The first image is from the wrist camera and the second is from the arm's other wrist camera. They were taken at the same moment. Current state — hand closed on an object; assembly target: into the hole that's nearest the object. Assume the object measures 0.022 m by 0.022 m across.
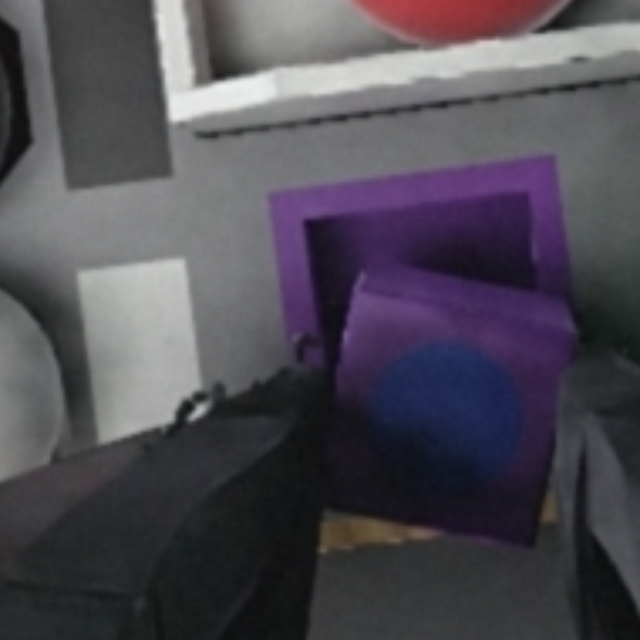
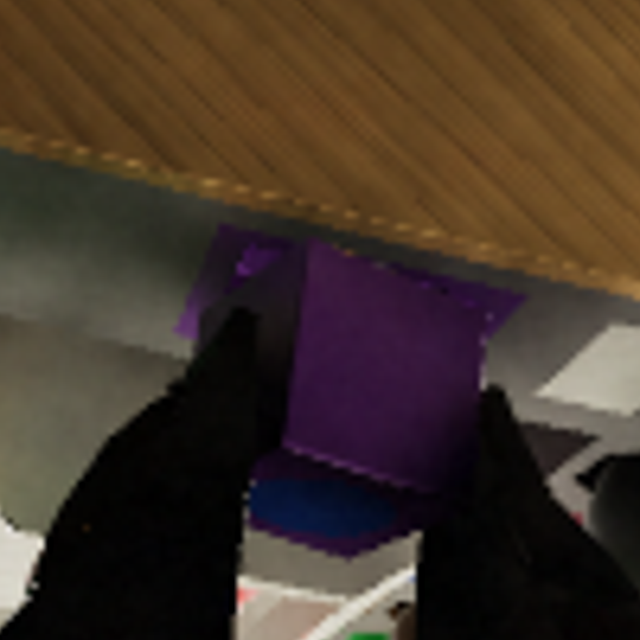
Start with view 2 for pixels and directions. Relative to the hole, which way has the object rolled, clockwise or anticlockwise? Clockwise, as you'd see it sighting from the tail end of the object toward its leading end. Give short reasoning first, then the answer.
Across its leading end, its midline runs from [250, 272] to [427, 344]
Matched to the hole, that would run from [238, 286] to [442, 332]
So it's rolled about 18° clockwise
=> Clockwise
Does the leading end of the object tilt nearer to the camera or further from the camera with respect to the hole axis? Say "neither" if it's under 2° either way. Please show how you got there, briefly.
If it were straight, the object would be seen about 67° from end-on
It's seen about 62° from end-on
Its tail end leans 67 - 62 = 5° nearer to the camera, so its leading end points further from the camera
=> Further
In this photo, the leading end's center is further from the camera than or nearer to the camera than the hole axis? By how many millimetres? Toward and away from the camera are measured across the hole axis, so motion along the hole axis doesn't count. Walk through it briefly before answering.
Leading end at [341, 309], hole at [340, 316]
Gap along the axis ≈ 2.0 mm
Pushed straight in, it lands at [344, 292]
Its miss has a component of 24.5 px nearer to the camera
Scale that way ≈ 3.73 px/mm
Offset = 24.5 / 3.73 = 6.6 mm
=> Nearer, 6.6 mm
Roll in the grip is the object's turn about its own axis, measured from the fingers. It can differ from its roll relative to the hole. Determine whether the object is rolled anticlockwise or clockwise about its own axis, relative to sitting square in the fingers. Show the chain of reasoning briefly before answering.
Across its leading end, its midline runs from [250, 272] to [427, 344]
Square in the fingers, that would run from [241, 281] to [438, 337]
So it's rolled about 11° clockwise
=> Clockwise
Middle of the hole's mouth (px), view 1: [429, 317]
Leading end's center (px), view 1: [447, 376]
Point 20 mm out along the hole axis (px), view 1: [425, 330]
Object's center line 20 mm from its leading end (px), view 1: [445, 415]
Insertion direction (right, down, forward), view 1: [0.01, 0.01, 1.00]
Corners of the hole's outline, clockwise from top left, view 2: [249, 244], [490, 301], [418, 378], [205, 328]
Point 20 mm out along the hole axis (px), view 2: [313, 493]
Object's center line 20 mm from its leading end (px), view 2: [320, 489]
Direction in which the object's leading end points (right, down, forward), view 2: [0.09, -0.82, 0.57]
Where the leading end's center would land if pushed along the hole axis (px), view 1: [447, 374]
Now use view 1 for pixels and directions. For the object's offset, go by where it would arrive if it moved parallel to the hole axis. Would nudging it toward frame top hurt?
No
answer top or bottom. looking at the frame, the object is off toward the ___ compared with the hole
bottom
